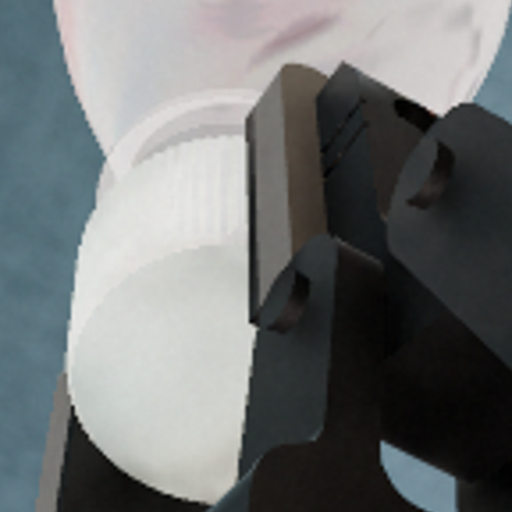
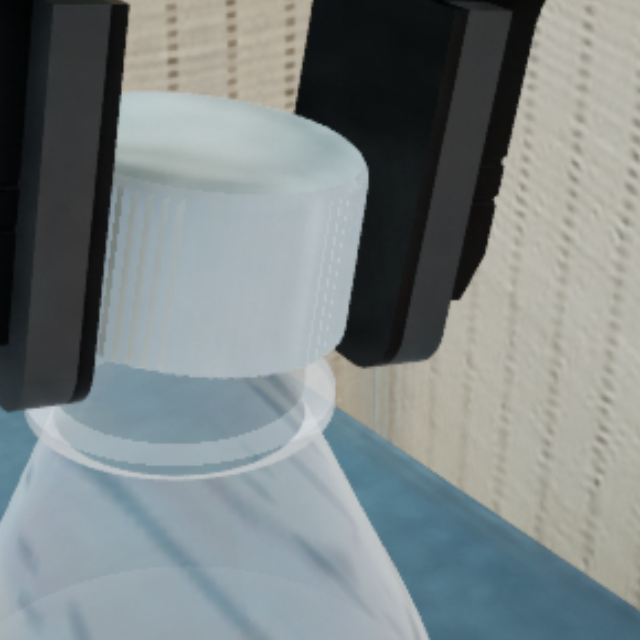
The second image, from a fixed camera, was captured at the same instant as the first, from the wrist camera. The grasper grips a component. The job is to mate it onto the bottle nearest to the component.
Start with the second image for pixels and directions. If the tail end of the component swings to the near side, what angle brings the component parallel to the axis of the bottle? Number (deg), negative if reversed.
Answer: 1
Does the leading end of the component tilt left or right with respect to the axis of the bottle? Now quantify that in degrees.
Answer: 8° left
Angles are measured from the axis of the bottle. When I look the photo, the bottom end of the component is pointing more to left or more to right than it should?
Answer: left
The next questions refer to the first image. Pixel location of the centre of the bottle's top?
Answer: (239, 218)
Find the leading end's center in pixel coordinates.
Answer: (234, 267)
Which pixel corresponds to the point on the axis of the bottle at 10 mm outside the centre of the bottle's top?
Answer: (228, 281)
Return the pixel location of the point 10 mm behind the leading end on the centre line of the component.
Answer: (234, 328)
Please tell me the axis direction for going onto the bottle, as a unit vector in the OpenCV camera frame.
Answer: [0.09, -0.46, 0.89]
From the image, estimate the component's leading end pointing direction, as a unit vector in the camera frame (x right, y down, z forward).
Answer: [-0.03, -0.37, 0.93]
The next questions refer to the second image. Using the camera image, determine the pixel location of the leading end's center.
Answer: (180, 303)
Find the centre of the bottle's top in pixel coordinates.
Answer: (177, 377)
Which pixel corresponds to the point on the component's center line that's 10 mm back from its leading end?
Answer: (193, 210)
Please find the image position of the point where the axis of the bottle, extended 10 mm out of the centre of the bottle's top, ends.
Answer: (174, 289)
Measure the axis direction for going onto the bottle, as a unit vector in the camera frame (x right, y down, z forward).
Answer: [0.05, 0.93, 0.35]
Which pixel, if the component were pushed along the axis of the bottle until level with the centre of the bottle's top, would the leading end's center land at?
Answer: (182, 376)
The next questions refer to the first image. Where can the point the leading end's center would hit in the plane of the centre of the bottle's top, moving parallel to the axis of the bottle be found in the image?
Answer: (242, 215)
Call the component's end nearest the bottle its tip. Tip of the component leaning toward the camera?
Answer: No
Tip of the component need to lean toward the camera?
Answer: Yes
